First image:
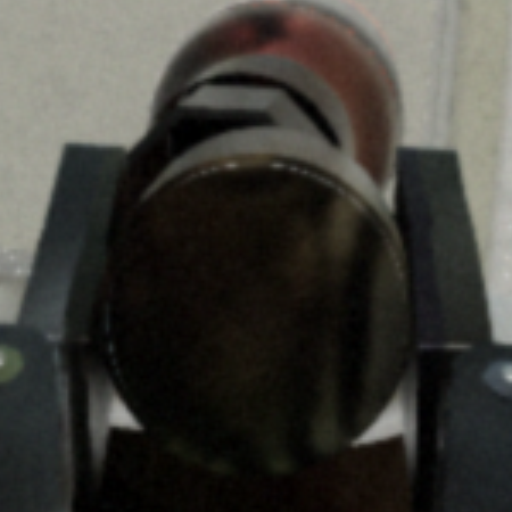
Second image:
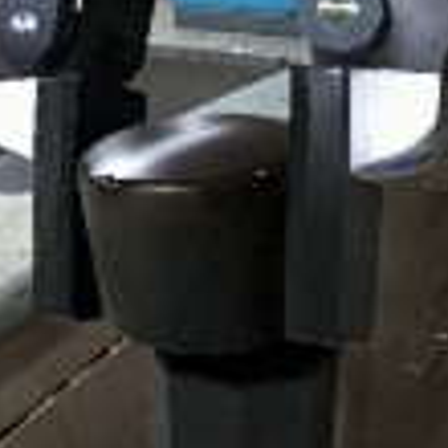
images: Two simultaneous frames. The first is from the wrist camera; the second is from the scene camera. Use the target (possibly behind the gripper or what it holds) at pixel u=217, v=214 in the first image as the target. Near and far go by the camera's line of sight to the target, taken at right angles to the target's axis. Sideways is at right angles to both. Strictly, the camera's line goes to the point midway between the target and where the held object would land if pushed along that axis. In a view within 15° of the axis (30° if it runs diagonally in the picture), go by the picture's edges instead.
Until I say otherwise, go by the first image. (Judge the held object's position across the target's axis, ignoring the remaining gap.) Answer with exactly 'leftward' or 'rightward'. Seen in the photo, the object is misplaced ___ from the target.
rightward
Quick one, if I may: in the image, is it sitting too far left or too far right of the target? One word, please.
right
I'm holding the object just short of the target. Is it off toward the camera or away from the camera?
It's off away from the camera.
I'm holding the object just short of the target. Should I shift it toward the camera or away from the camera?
I should shift it toward the camera.
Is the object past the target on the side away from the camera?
Yes
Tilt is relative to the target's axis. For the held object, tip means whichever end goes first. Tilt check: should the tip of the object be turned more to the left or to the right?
right
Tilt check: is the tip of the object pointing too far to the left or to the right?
left
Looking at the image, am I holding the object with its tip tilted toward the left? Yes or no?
Yes
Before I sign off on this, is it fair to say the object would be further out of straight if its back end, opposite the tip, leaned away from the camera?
No
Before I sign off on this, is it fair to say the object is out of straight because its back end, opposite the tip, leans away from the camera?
No
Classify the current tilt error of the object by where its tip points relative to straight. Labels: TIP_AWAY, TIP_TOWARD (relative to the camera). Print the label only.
TIP_AWAY
